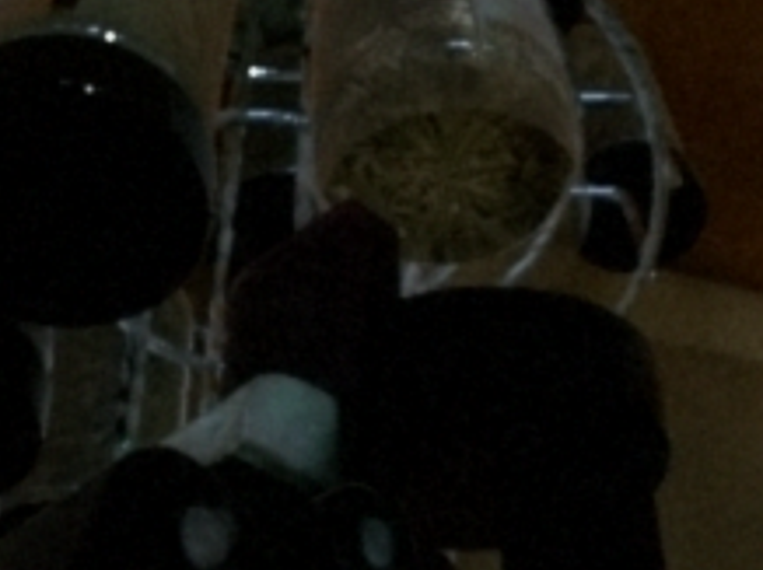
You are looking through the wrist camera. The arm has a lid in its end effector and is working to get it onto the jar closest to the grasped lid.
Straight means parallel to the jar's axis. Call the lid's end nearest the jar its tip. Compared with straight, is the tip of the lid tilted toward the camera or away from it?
The tip is tilted 11.5° toward the camera.
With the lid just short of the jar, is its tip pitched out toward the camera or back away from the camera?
Out toward the camera
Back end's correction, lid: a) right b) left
a
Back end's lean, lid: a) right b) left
b
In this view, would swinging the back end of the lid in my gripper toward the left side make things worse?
Yes
